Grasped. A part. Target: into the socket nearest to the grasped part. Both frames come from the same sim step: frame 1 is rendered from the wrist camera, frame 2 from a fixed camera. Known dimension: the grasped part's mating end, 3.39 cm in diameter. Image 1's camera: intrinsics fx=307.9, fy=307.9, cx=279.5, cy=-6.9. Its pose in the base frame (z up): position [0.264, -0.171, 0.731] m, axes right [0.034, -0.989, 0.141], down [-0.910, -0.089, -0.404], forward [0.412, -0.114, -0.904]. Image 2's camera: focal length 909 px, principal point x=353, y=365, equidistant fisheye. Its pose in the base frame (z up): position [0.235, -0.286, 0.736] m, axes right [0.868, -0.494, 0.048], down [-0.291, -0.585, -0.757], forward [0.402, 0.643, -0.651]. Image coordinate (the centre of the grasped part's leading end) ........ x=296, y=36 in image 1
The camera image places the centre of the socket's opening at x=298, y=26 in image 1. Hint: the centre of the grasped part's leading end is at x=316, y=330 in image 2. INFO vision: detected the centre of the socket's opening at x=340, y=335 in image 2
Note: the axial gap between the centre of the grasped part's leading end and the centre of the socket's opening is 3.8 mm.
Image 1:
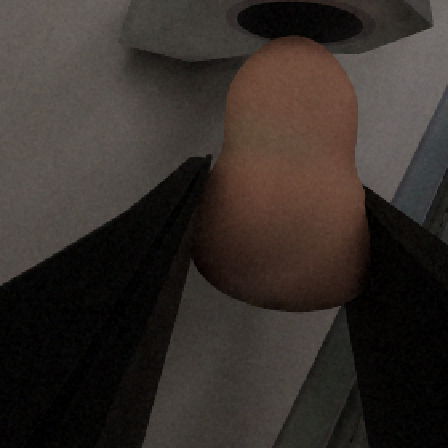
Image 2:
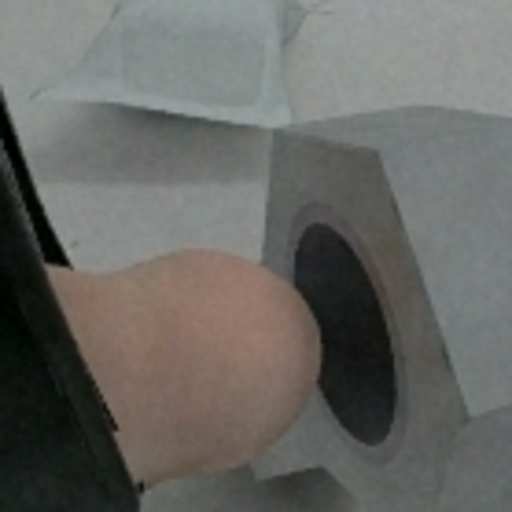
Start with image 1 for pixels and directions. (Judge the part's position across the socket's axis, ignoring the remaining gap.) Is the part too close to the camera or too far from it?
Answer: Too close

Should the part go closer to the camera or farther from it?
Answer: Farther

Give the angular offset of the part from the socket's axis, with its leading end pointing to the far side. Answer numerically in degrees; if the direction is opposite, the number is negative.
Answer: 0

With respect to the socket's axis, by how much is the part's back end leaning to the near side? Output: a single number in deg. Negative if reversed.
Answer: 0

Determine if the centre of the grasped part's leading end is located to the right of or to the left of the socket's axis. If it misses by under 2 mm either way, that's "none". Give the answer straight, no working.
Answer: none
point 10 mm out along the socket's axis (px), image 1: x=296, y=59
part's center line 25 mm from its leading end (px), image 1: x=290, y=130
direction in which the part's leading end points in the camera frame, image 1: [0.09, -0.90, 0.42]
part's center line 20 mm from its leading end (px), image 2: x=196, y=362
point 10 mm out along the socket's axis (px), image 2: x=282, y=351
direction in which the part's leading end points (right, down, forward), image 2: [0.90, -0.25, 0.37]
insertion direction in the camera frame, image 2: [0.89, -0.26, 0.37]
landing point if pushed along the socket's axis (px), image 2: x=338, y=324
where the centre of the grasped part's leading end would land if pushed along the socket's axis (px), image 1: x=297, y=24
